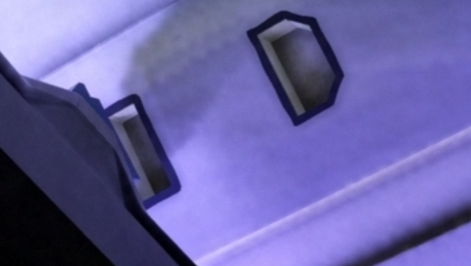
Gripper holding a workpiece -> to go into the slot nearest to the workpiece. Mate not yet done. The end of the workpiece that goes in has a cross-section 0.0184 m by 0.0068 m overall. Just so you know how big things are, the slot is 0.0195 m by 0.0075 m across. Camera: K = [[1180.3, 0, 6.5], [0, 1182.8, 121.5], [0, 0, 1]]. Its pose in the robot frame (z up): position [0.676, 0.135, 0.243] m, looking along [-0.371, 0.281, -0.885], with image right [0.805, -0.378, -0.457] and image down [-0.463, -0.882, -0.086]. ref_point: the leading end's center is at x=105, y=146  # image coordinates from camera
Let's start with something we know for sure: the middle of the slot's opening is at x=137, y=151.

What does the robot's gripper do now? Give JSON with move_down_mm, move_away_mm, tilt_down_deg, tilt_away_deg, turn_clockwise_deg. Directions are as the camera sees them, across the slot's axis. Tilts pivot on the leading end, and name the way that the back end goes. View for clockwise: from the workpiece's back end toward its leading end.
{"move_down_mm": -0.1, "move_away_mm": -1.7, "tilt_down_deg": 0, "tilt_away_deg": 1, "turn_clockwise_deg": 3}
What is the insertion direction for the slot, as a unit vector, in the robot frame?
[0.00, 0.00, -1.00]
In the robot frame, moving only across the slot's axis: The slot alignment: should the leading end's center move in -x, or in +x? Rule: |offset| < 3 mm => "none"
none
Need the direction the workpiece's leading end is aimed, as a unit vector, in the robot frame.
[-0.01, 0.01, -1.00]
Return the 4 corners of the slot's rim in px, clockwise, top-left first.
x=103, y=118, x=133, y=101, x=172, y=185, x=140, y=202
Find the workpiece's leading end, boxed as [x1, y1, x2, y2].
[71, 98, 140, 196]
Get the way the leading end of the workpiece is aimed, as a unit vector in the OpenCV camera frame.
[0.45, 0.08, 0.89]
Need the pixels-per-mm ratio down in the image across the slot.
4.9
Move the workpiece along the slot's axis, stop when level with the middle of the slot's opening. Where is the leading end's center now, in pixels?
x=129, y=151
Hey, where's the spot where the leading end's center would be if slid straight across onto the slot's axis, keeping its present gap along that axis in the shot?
x=113, y=147
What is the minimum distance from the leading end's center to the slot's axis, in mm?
1.7
